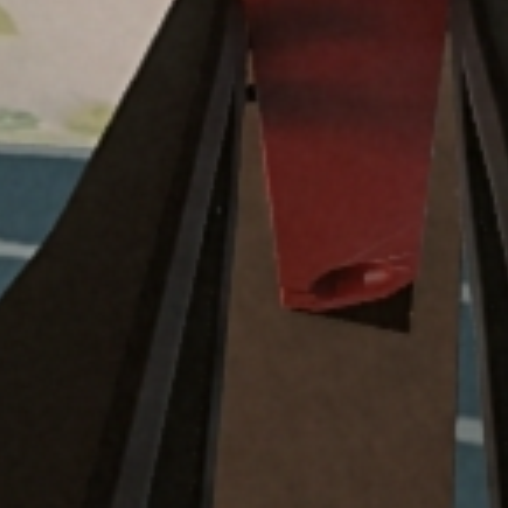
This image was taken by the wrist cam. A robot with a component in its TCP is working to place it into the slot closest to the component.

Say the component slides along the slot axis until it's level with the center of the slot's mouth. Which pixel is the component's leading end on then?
(347, 330)
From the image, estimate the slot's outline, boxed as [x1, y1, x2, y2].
[283, 230, 415, 334]
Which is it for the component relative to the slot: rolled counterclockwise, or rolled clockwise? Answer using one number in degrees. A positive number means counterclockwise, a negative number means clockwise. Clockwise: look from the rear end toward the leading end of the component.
18
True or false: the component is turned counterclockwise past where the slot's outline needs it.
True
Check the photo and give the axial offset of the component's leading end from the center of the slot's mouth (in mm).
27 mm
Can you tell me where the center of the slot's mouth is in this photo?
(350, 280)
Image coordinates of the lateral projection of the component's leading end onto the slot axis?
(350, 212)
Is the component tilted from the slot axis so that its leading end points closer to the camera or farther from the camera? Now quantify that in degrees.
farther, 2 degrees
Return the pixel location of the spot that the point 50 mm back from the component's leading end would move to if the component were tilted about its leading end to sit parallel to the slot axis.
(343, 100)
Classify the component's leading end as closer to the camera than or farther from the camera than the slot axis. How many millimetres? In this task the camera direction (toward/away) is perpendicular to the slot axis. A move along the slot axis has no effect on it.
closer, 6 mm
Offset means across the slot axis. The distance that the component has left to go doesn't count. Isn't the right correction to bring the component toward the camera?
No
